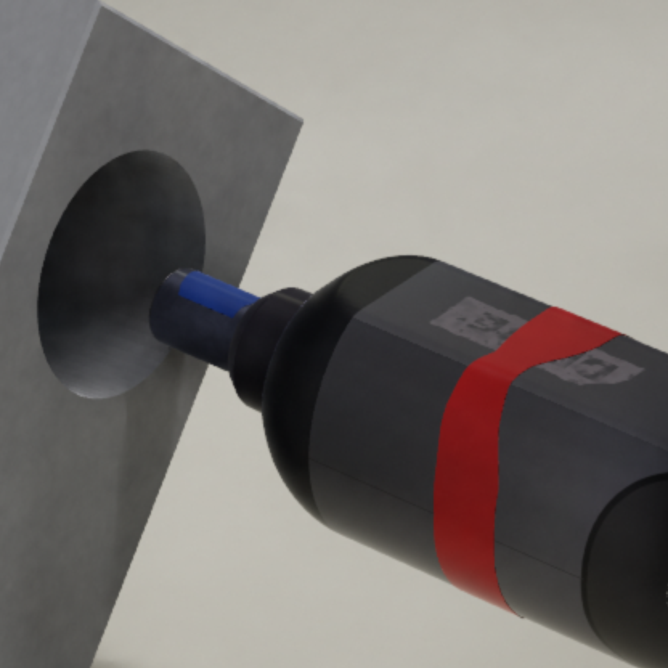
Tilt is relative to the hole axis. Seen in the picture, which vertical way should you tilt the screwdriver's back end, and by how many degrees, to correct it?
Up, 4°
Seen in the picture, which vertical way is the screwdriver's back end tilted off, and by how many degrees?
Down, 4°
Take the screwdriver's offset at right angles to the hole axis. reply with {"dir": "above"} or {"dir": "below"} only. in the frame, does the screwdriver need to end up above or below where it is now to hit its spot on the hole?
{"dir": "above"}
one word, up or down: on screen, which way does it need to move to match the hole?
up
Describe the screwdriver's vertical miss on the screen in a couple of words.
Too far down
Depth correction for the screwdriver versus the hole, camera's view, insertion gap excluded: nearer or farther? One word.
nearer
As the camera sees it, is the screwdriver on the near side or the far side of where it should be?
the far side
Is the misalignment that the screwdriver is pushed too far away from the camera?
Yes
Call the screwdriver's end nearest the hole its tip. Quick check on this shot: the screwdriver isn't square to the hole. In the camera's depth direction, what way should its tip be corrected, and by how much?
Away from the camera, 3°
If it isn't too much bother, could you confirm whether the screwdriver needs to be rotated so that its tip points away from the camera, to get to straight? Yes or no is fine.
Yes
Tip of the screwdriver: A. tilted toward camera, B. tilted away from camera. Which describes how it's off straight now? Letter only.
A
